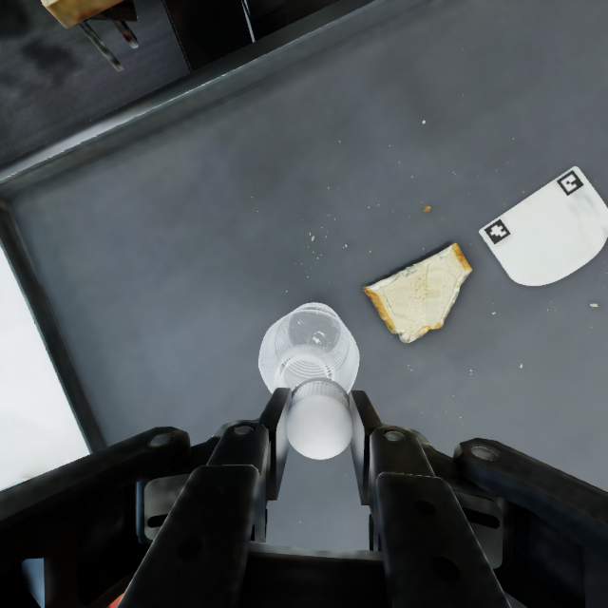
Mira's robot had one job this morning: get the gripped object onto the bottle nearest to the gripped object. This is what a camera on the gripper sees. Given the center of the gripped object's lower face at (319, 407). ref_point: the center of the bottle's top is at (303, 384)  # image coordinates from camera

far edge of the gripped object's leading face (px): (316, 438)
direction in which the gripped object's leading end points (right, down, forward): [0.06, -0.08, 0.99]
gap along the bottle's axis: 4.7 mm
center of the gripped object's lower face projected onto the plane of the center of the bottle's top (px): (319, 403)

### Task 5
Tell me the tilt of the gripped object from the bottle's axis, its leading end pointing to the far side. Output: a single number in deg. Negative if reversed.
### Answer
-2

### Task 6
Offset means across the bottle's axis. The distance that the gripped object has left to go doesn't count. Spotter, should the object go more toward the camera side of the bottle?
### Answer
Yes

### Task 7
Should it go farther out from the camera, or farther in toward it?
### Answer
Farther in toward the camera, 7.4 mm.
